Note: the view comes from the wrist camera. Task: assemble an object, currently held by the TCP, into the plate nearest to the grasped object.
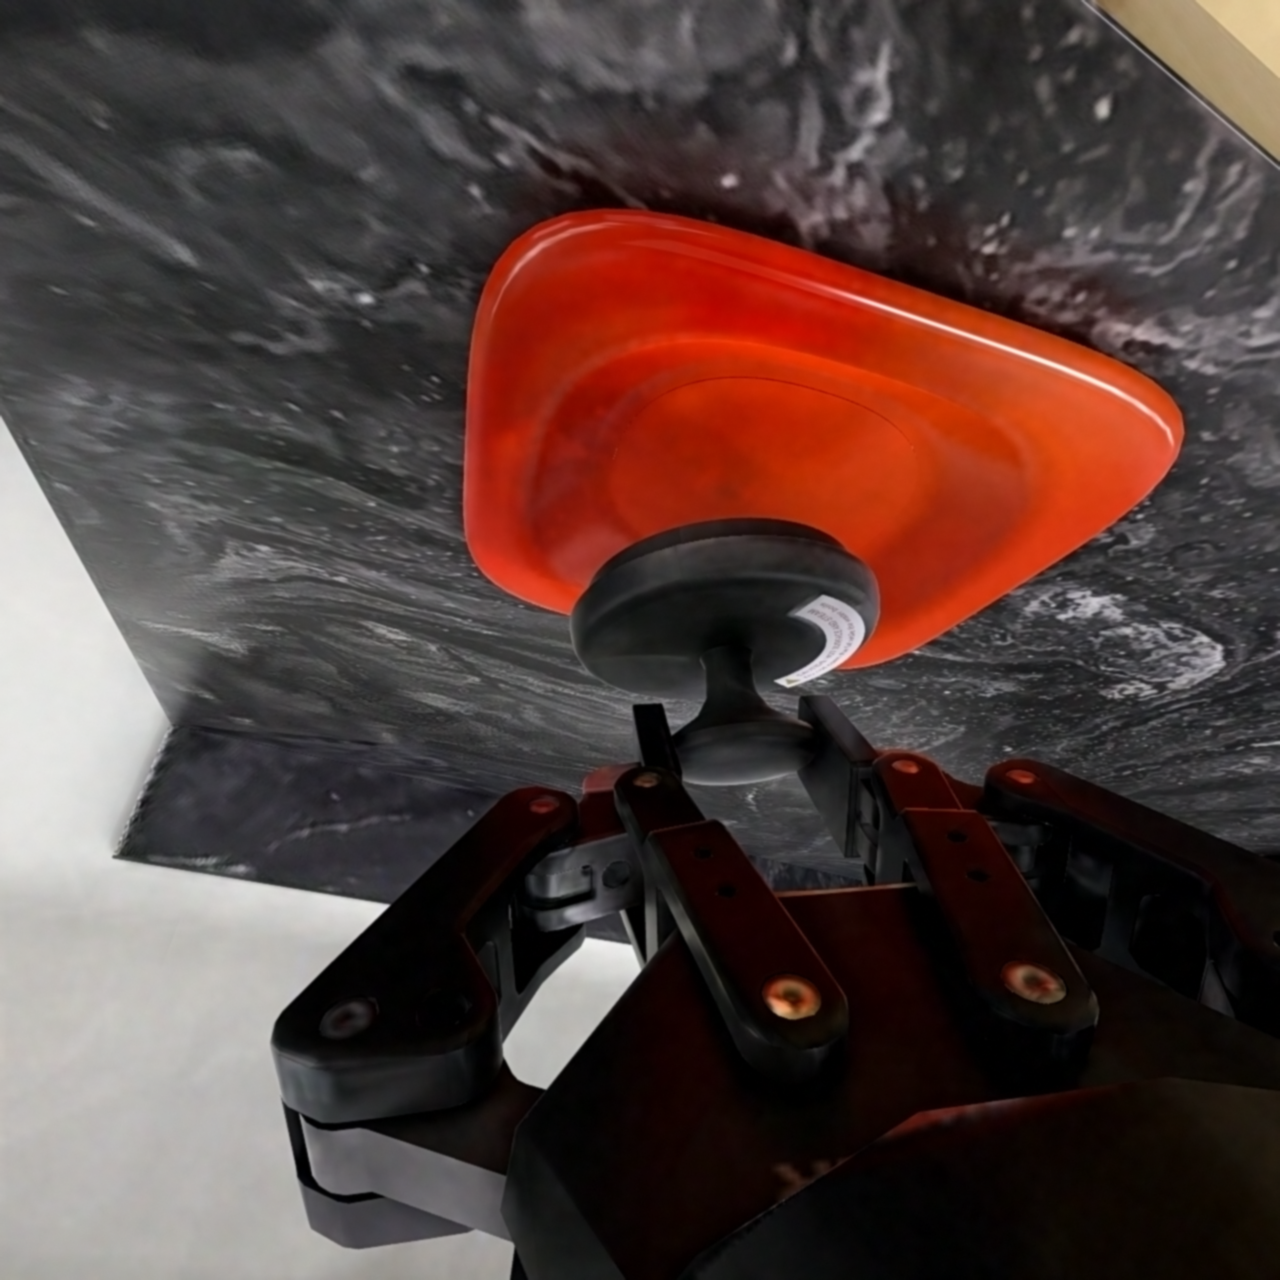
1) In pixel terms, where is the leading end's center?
[718, 593]
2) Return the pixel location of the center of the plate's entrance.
[750, 537]
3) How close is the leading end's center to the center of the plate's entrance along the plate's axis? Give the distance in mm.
17.6 mm
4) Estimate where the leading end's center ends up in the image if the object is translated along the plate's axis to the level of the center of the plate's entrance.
[724, 535]
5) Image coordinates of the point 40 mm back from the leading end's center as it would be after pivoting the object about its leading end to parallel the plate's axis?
[702, 745]
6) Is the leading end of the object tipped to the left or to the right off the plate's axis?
left
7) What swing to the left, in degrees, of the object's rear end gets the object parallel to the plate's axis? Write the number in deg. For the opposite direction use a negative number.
12
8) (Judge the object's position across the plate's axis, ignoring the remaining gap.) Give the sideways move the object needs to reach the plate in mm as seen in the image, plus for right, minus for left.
+6.9 mm
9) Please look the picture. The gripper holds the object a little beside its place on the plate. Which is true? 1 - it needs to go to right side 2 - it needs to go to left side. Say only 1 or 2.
1
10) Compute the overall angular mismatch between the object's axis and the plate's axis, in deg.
12°
